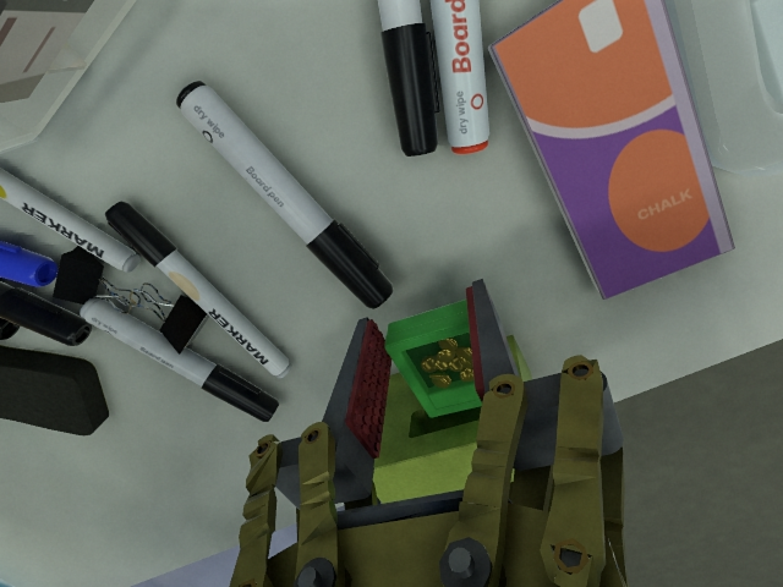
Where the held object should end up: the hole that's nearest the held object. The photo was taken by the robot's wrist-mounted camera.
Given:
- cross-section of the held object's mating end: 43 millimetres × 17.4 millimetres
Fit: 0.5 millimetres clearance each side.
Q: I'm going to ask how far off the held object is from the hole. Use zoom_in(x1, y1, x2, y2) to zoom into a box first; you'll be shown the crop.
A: zoom_in(350, 240, 610, 500)
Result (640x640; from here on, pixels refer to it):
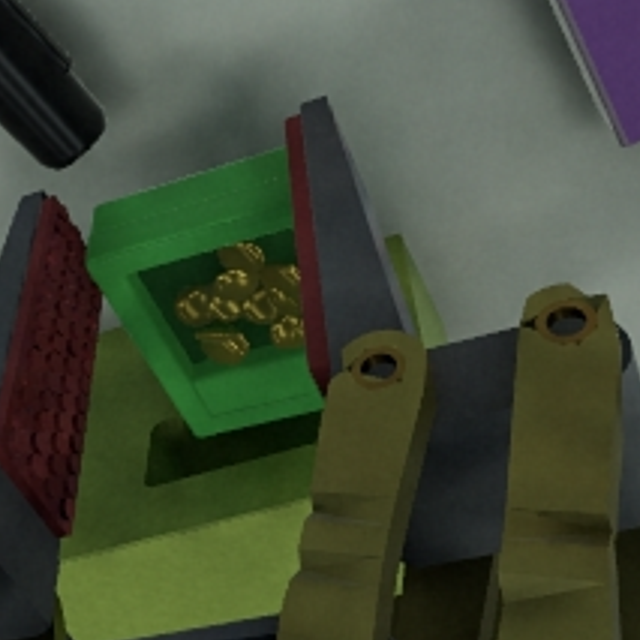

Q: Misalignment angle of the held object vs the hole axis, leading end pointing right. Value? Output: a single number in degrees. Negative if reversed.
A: 0

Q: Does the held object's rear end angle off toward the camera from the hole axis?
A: Yes

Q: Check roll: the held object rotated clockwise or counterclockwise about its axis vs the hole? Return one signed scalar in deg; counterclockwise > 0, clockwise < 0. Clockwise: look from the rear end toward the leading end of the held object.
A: -1

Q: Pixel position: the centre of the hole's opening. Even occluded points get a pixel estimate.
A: (242, 428)

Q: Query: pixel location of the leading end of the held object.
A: (294, 385)

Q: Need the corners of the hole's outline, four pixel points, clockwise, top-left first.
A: (151, 424), (341, 368), (348, 434), (143, 489)

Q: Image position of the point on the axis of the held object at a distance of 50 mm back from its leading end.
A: (201, 215)

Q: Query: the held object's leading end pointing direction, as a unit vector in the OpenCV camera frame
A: [0.43, 0.74, 0.52]

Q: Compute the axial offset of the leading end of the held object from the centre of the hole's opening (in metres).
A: 0.0025 m

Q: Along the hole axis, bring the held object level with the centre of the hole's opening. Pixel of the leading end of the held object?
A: (298, 394)
